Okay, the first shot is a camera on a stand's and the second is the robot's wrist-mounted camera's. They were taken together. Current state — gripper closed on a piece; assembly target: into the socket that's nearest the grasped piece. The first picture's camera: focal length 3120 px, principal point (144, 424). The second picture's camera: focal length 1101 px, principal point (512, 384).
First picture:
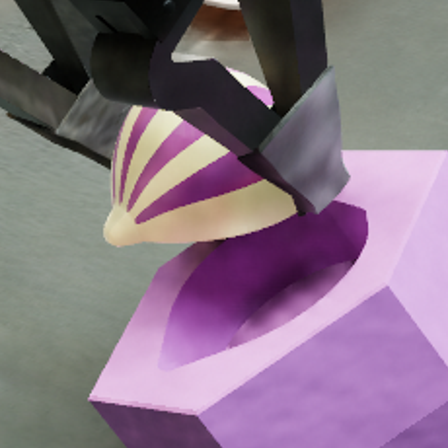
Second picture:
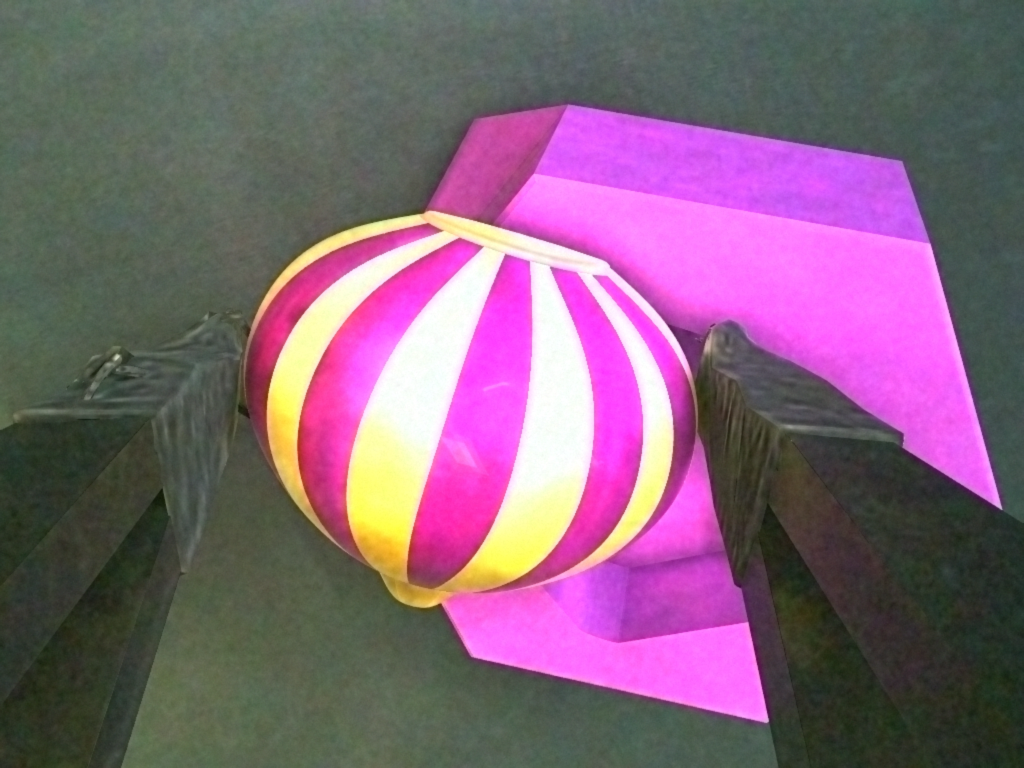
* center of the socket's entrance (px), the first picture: (264, 274)
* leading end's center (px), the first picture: (219, 197)
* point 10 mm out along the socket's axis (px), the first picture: (238, 240)
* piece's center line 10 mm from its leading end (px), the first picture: (207, 158)
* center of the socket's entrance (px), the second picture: (664, 485)
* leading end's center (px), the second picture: (471, 396)
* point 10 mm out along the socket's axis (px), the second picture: (659, 529)
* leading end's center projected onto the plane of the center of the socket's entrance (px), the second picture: (486, 361)
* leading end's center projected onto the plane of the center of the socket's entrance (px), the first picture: (242, 228)
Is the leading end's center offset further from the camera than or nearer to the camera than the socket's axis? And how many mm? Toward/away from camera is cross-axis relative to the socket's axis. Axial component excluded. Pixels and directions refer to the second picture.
nearer, 12 mm
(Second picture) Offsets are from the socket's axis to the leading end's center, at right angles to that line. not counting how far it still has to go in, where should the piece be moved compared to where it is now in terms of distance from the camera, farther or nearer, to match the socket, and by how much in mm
farther, 12 mm
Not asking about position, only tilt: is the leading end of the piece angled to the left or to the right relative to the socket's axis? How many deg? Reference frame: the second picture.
left, 9 degrees
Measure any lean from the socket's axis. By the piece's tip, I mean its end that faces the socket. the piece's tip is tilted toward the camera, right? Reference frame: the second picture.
no
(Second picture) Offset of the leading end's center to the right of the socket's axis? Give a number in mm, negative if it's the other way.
-28
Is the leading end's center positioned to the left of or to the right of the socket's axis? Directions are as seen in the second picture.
left
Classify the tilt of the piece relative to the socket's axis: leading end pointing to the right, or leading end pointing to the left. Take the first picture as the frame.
left
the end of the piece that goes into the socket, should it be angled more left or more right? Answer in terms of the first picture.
right
